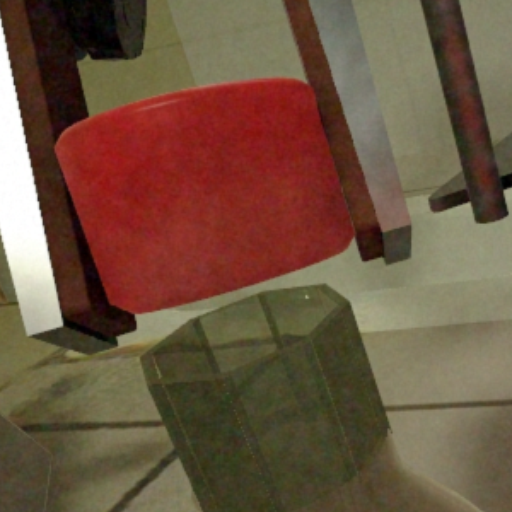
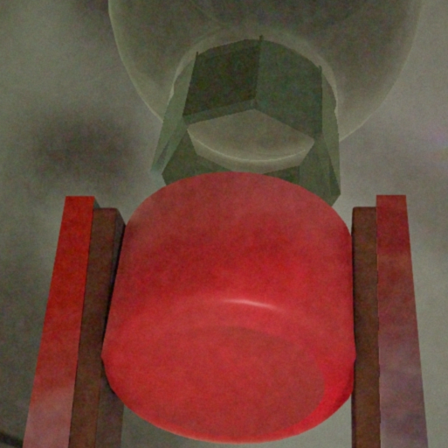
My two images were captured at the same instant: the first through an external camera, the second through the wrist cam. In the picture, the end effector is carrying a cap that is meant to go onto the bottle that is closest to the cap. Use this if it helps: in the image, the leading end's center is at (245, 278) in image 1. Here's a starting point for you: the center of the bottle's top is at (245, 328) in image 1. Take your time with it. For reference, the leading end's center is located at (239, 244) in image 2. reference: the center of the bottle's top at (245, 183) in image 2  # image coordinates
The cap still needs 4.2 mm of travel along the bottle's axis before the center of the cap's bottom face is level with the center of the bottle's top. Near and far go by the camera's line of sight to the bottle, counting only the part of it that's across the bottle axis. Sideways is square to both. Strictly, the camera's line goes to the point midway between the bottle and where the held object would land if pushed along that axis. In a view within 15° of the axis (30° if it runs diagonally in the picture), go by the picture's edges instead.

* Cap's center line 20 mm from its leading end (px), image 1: (195, 128)
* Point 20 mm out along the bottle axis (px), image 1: (186, 174)
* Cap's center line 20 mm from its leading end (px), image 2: (229, 364)
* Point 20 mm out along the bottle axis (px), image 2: (236, 272)
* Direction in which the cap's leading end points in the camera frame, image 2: [0.04, -0.72, 0.69]
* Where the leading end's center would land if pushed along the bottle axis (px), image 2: (241, 227)
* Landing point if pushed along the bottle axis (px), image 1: (255, 306)
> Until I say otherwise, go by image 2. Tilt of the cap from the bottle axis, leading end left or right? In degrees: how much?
Left, 1°
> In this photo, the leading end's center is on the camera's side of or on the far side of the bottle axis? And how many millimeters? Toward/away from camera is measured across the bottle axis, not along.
Far side, 7.4 mm
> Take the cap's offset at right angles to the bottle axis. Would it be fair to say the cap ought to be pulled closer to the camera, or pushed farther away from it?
pulled
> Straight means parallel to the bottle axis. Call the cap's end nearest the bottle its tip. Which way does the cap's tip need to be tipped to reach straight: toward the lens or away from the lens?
Away from the lens, by 12°.
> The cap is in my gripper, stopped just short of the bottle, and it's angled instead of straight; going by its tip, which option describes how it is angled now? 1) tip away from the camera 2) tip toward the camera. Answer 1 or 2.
2
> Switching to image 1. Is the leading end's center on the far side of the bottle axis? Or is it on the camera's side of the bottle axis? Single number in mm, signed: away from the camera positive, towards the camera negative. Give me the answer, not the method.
7.1
